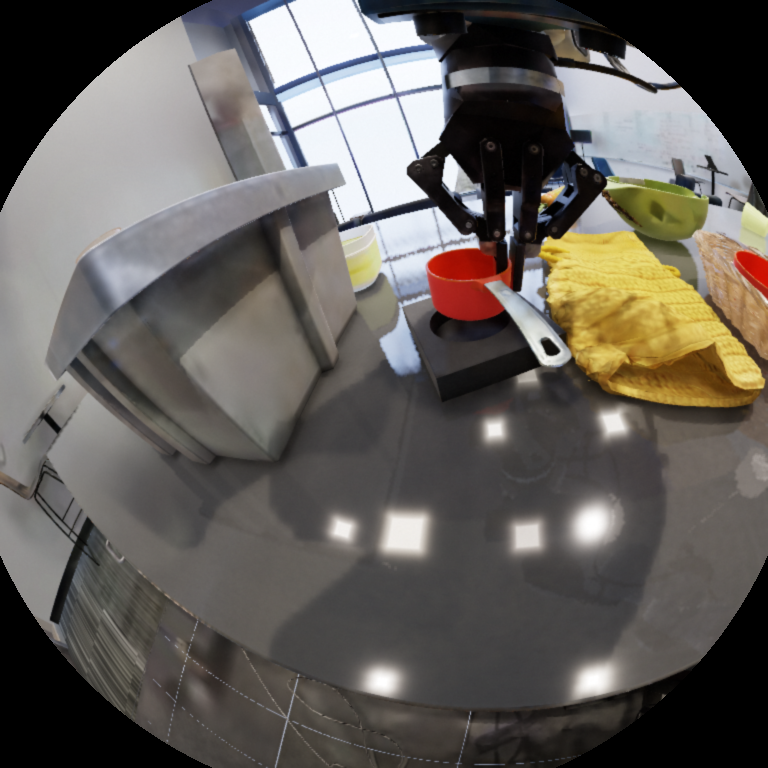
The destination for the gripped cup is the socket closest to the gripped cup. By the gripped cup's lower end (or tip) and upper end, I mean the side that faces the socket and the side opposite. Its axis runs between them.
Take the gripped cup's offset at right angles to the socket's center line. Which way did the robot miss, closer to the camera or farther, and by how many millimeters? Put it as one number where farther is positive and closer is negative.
+7.1 mm
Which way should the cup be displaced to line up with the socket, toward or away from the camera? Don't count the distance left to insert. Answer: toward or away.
toward
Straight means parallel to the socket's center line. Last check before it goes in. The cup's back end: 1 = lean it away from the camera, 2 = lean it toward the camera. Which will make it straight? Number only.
1
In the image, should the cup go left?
Yes
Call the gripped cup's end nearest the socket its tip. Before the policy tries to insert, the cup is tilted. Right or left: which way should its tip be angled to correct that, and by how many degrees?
Right, 6 degrees
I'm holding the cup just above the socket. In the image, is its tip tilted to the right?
No
